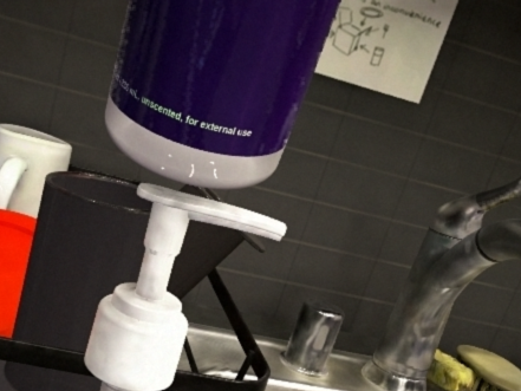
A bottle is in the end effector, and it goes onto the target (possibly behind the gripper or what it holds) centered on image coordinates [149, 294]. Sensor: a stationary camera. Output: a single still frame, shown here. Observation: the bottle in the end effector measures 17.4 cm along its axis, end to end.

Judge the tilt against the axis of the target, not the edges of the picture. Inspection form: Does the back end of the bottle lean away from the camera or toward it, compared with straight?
The back end leans 17° toward the camera.

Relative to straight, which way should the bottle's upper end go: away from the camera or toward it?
Its upper end should go away from the camera.

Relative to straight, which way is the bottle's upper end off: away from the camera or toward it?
Its upper end is off toward the camera.
